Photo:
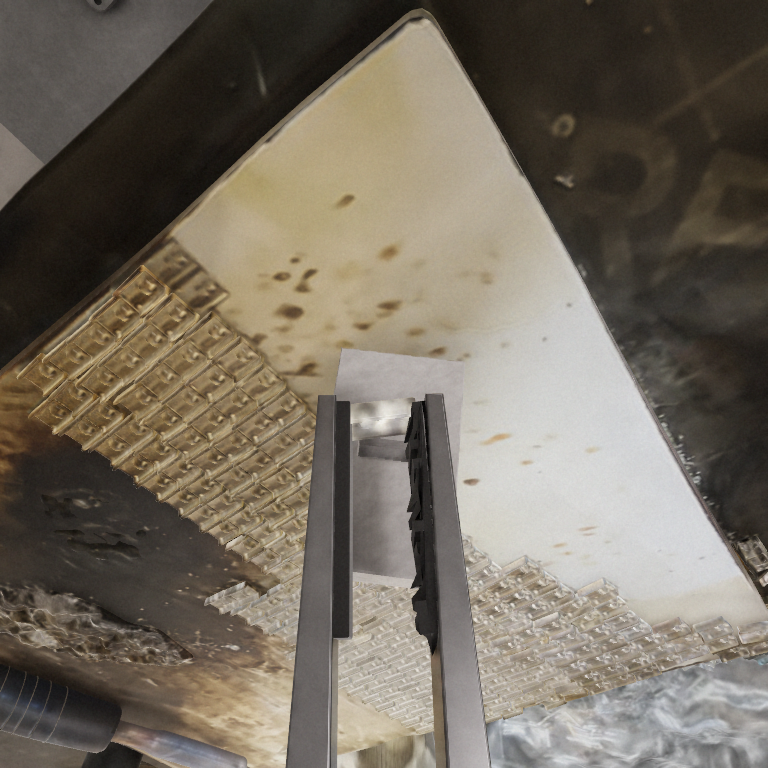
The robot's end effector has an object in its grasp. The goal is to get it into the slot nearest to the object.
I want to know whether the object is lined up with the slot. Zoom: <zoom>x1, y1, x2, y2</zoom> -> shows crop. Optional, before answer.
<zoom>330, 360, 490, 520</zoom>
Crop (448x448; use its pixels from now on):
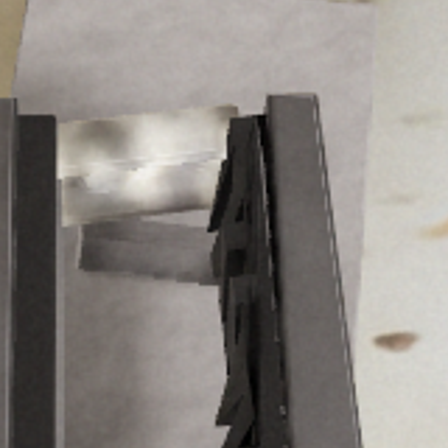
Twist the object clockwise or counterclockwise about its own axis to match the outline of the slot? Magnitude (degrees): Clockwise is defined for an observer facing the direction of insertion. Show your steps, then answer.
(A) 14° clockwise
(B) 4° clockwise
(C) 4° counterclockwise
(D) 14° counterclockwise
Across its leading end, its midline runs from x=49, y=205 to x=231, y=183
Matched to the slot, that would run from x=50, y=184 to x=232, y=205
So it's rolled about 14° counterclockwise
So: A
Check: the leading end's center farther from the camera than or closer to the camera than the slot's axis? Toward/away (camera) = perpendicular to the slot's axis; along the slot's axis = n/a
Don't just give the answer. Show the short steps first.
Leading end at x=141, y=194, slot at x=159, y=250
Gap along the axis ≈ 33.3 mm
Pushed straight in, it lands at x=135, y=306
Its miss has a component of 58.0 px closer to the camera
Scale that way ≈ 9.11 px/mm
Offset = 58.0 / 9.11 = 6.4 mm
So: closer
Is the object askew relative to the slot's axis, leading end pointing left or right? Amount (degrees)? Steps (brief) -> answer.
Leading end at x=141, y=194
10 mm back along its center line: x=142, y=151
If it were straight, that would be at x=143, y=151
The difference has a component of 0.7 px left
At about 12.43 px/mm, that's 0.7 / 12.43 = 0.1 mm
Its back end leans asin(0.1 / 10) = 1° that way, so its leading end points right
So: right, 1°
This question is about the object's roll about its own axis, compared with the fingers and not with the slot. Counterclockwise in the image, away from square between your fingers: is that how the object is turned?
Yes
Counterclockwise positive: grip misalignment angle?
+6°
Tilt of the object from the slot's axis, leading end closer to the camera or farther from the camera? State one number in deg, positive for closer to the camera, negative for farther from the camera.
0
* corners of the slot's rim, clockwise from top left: x=81, y=212, x=244, y=232, x=238, y=288, x=73, y=268
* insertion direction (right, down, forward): [-0.02, 0.42, 0.91]
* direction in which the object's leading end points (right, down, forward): [-0.02, 0.42, 0.91]
